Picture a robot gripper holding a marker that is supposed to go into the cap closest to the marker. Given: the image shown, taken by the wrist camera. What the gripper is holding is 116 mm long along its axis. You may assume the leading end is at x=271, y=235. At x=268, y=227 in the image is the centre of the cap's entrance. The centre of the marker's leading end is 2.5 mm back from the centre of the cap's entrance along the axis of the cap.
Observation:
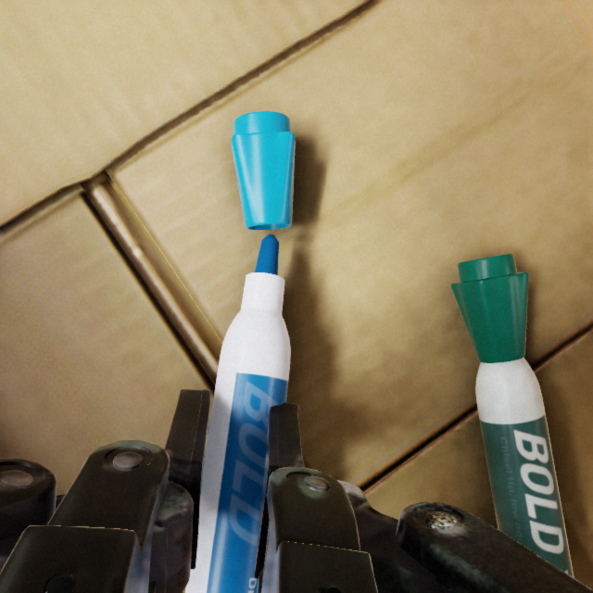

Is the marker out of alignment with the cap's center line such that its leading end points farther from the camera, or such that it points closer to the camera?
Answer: Farther

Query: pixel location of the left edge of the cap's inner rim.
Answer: x=248, y=228

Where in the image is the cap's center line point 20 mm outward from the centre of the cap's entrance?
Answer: x=273, y=301

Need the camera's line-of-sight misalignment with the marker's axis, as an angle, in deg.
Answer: 69 degrees

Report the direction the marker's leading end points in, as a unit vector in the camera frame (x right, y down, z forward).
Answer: [0.11, -0.96, 0.26]

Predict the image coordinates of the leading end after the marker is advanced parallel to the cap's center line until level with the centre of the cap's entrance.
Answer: x=270, y=225
